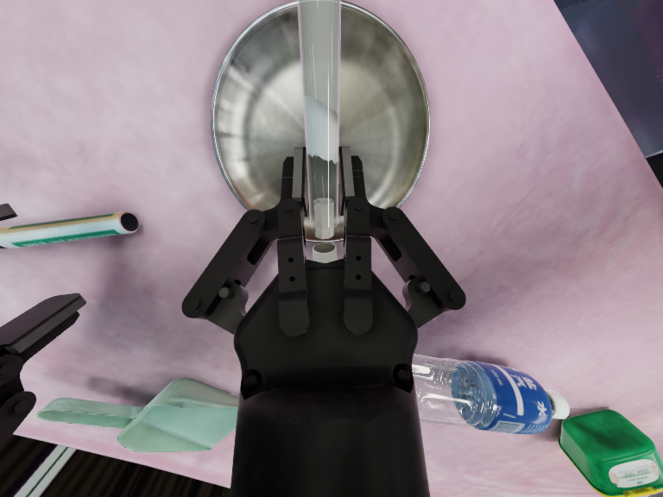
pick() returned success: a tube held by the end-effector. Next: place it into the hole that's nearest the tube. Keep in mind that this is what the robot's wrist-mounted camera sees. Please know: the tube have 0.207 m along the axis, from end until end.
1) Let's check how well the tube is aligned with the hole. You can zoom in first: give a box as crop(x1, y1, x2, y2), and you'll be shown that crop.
crop(280, 180, 380, 280)
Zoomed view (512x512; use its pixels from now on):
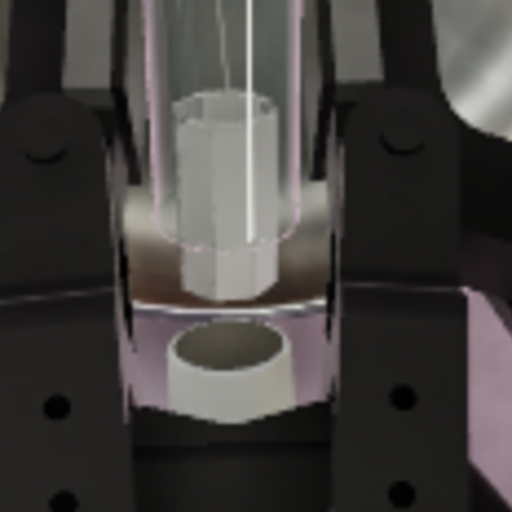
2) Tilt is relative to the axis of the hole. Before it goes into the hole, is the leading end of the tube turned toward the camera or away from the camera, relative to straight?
away
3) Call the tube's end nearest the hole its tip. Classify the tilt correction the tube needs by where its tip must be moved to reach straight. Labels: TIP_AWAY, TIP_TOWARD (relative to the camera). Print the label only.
TIP_TOWARD
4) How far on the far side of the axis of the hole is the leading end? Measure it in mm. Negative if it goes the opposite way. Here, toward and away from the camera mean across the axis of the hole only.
7
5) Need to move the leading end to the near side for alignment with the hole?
yes
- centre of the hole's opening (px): (228,344)
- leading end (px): (227,277)
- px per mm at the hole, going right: 6.9
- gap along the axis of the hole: 8 mm
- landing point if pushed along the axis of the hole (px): (230,323)
